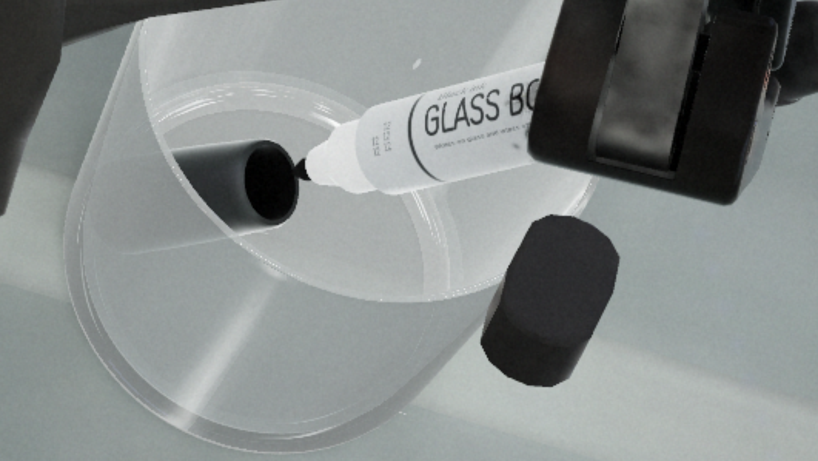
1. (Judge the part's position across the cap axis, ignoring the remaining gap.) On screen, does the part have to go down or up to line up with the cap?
Down

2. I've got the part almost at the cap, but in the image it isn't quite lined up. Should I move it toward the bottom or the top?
bottom

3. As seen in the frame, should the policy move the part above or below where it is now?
Below

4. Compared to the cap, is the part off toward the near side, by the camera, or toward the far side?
Toward the near side, 1.2 mm.

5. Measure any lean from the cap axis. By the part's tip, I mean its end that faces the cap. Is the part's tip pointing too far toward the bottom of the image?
Yes

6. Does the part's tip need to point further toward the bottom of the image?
No

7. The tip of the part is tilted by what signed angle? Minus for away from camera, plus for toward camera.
-5°

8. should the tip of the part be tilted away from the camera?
no
